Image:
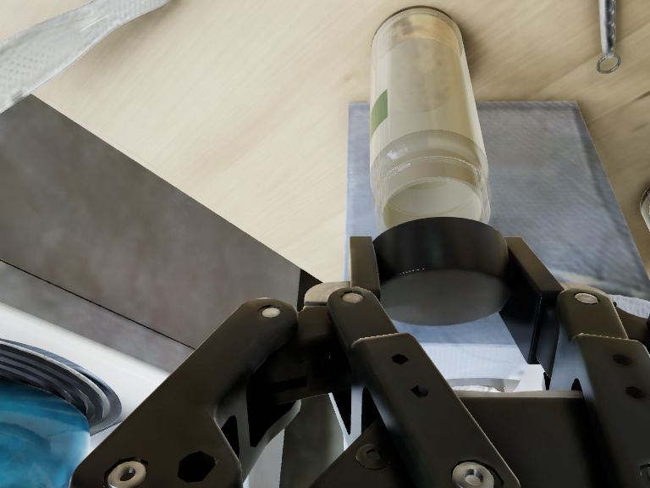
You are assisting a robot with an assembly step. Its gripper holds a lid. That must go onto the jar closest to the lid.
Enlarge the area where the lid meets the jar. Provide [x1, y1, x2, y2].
[350, 110, 570, 330]
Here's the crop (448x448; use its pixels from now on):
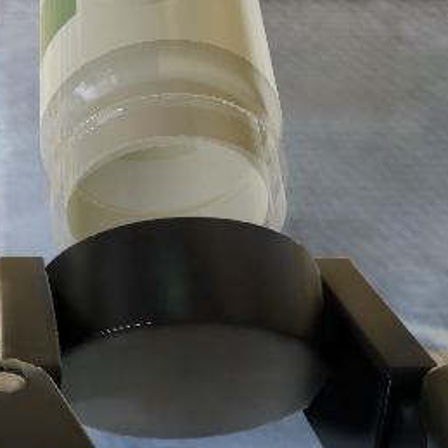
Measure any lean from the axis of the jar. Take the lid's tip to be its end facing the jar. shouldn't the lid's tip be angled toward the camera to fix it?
no
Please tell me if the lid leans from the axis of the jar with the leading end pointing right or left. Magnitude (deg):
1° right
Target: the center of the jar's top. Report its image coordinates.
(166, 220)
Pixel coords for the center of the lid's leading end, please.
(174, 291)
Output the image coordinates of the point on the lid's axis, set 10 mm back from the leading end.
(179, 351)
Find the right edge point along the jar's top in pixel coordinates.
(287, 207)
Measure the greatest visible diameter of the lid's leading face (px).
284
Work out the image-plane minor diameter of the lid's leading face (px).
137
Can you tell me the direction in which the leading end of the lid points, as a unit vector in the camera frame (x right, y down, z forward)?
[0.04, -0.86, 0.51]
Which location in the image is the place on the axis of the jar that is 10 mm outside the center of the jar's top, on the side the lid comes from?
(171, 268)
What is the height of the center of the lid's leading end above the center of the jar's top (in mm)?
14.5
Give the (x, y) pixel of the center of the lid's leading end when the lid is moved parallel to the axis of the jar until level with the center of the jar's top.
(167, 220)
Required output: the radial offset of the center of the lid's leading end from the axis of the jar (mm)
0.1
